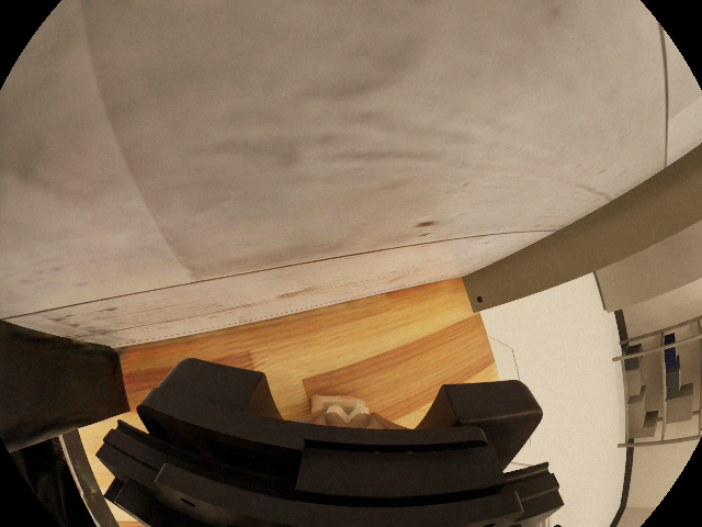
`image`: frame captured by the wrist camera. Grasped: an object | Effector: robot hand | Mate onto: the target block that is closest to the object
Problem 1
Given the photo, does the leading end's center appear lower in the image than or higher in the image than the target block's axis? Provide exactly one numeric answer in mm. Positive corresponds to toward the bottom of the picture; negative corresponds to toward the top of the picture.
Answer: 0
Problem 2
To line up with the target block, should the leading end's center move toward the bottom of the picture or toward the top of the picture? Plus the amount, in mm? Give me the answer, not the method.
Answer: 0 mm
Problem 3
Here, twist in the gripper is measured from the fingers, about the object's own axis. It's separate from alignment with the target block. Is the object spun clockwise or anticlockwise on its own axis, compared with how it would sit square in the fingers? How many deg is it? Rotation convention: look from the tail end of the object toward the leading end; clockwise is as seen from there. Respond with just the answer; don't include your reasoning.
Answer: 3° anticlockwise
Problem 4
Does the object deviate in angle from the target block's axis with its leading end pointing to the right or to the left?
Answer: right
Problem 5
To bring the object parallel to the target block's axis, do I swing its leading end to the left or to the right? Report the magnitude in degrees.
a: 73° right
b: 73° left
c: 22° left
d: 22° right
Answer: c
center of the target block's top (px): (344, 422)
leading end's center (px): (347, 424)
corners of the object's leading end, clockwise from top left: (327, 404), (368, 406), (367, 443), (327, 442)
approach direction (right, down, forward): [-0.36, 0.34, 0.87]
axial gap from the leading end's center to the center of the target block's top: 7 mm
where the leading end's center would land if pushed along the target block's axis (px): (344, 422)
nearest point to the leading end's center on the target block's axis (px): (348, 425)
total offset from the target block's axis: 0 mm
